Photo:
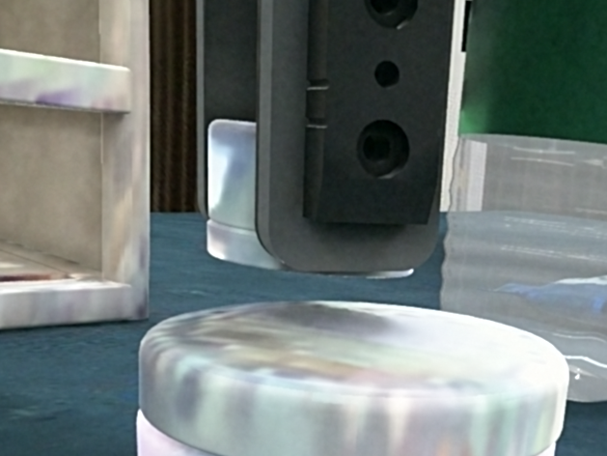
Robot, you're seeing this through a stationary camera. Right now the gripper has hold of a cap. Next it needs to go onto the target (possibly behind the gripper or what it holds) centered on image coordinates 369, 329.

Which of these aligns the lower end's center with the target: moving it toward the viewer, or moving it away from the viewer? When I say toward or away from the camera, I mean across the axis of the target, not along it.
toward
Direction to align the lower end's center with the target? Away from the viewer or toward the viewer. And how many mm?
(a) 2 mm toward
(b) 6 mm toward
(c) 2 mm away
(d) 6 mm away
b
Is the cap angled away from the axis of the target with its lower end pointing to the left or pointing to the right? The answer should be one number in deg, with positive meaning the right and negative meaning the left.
0
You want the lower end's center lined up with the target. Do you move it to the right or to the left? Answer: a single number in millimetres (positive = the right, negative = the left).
9
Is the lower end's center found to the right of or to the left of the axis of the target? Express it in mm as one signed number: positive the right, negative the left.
-9
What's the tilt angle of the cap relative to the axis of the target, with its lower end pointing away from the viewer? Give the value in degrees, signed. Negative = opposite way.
0
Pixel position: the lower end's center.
(312, 265)
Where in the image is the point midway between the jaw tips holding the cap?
(306, 199)
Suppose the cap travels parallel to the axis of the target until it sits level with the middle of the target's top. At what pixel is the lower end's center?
(309, 317)
